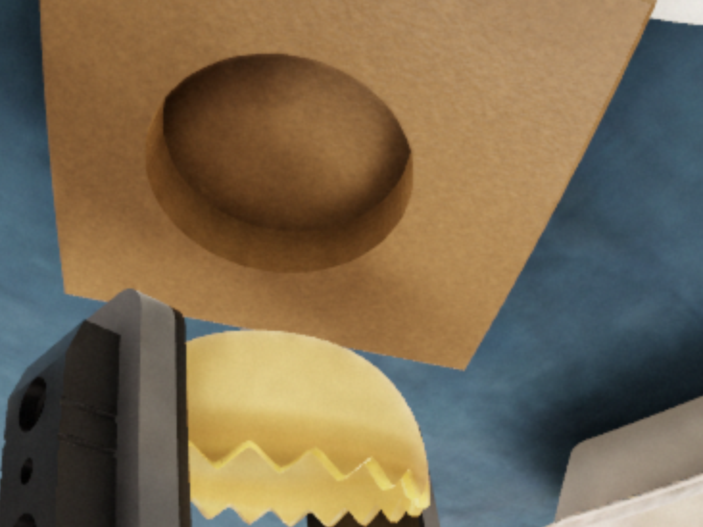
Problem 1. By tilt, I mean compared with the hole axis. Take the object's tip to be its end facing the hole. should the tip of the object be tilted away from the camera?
yes

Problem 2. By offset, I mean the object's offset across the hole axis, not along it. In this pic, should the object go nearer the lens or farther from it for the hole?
Nearer

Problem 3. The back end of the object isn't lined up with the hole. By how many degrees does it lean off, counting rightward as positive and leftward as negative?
+5°

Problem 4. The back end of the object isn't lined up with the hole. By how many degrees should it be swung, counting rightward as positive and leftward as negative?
-5°

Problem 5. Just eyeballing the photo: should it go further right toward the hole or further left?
It should go further left.

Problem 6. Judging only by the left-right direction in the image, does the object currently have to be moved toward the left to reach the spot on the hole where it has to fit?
Yes

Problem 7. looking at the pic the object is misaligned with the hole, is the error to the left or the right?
to the right
